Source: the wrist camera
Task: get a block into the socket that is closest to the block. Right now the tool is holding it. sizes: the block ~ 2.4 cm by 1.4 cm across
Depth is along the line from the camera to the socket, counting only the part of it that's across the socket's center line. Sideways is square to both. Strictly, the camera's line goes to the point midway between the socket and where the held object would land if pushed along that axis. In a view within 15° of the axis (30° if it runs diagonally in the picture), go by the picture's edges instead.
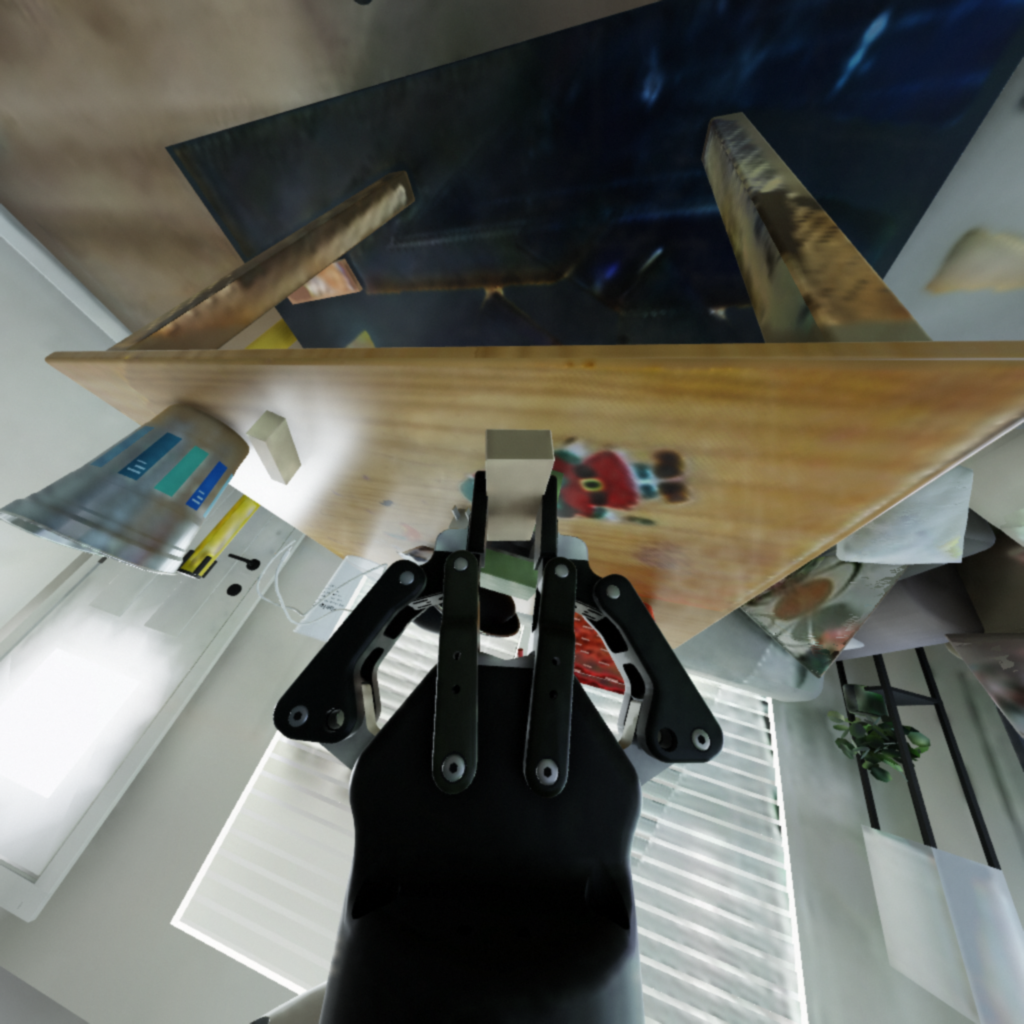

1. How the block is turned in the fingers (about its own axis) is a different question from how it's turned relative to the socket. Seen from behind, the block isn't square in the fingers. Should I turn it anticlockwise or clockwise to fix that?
clockwise
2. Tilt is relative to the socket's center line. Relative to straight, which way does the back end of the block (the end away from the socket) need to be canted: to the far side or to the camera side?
Far side
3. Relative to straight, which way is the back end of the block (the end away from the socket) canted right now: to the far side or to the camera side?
Camera side
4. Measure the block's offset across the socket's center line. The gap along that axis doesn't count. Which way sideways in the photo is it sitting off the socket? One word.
left
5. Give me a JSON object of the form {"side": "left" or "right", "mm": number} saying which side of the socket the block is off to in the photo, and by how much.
{"side": "left", "mm": 6}
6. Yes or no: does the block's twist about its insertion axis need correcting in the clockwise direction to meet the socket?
Yes
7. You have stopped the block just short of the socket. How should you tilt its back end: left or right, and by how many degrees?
Right, 6°
